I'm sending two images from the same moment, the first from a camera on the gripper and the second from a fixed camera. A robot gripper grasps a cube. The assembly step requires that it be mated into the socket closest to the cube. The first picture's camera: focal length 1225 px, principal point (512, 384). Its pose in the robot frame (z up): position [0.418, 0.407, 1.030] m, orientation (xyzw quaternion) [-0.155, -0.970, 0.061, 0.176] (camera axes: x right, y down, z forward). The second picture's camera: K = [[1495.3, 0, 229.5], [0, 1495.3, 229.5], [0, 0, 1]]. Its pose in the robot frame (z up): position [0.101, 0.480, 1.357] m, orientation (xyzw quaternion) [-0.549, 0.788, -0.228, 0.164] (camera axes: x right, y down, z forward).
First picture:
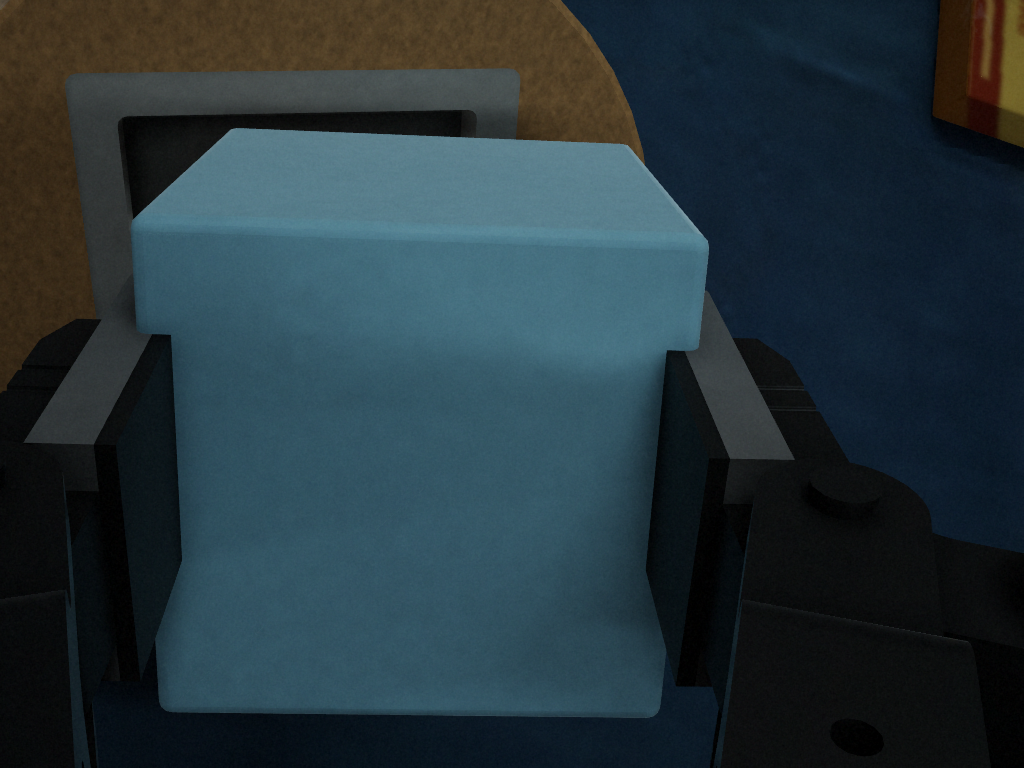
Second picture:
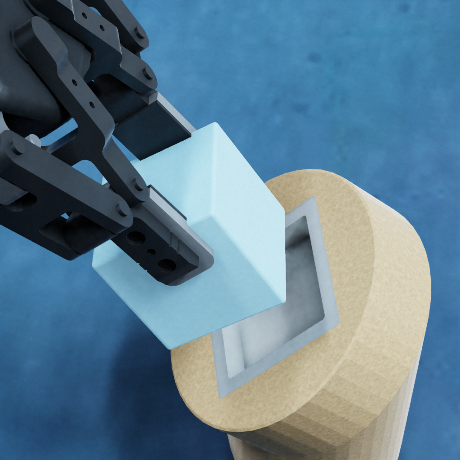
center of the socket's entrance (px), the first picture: (306, 270)
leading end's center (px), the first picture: (426, 327)
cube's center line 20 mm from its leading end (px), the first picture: (423, 380)
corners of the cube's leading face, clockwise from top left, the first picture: (226, 126), (632, 142), (602, 504), (238, 496)
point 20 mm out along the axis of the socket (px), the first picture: (320, 338)
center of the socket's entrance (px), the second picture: (267, 296)
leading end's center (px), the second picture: (228, 279)
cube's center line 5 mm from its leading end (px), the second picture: (221, 271)
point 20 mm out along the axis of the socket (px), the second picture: (232, 277)
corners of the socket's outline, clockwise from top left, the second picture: (214, 276), (305, 214), (325, 317), (228, 379)
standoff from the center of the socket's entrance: 33.2 mm
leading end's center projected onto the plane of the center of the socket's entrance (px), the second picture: (288, 311)
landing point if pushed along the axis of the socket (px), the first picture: (389, 215)
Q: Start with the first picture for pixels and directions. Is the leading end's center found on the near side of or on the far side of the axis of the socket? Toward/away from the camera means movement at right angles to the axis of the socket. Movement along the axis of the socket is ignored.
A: near side
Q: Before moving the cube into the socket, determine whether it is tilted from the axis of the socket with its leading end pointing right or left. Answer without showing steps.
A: right
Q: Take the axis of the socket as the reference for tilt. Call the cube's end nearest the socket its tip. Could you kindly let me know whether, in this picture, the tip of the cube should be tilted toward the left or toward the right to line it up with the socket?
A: The tip should be tilted toward the left.
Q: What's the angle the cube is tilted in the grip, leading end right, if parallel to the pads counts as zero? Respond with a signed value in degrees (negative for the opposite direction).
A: 0.4
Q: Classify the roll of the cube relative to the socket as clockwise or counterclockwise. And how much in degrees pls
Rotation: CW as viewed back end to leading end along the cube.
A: 0.7° clockwise
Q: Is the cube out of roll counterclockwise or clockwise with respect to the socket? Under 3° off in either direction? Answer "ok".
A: ok
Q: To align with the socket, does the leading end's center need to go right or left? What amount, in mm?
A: 14.2 mm left
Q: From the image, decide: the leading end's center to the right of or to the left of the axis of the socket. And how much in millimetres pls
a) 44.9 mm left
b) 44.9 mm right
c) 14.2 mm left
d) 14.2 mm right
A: d
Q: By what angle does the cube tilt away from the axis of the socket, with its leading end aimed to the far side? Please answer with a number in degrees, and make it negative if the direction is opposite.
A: 15.6
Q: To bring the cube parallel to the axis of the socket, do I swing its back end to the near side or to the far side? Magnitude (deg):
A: 15.6° to the far side
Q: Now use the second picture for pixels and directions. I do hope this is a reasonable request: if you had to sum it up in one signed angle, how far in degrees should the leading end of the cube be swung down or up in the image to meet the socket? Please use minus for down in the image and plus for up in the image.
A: +17.4°
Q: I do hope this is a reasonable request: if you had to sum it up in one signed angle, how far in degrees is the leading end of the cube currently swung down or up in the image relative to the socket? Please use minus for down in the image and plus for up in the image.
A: -17.4°
